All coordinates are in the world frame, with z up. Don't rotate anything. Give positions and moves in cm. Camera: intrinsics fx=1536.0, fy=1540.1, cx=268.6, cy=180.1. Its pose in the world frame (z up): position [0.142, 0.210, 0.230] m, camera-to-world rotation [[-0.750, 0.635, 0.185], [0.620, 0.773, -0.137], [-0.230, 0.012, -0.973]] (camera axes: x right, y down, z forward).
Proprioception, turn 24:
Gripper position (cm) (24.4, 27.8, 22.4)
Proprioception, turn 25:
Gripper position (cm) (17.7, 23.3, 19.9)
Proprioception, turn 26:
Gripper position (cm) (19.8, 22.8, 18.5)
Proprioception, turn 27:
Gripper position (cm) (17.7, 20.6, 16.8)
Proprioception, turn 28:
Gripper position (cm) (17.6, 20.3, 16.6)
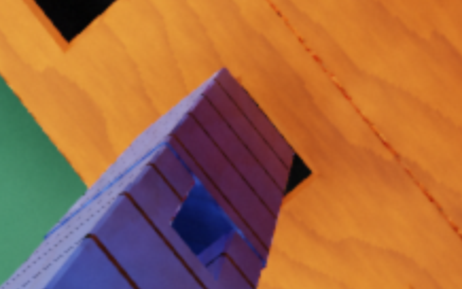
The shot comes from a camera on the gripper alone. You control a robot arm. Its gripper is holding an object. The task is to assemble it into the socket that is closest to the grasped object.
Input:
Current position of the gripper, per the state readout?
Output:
(17.6, 20.3, 16.6)
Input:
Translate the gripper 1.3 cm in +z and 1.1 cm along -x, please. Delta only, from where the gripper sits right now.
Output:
(-1.1, 0.0, 1.3)
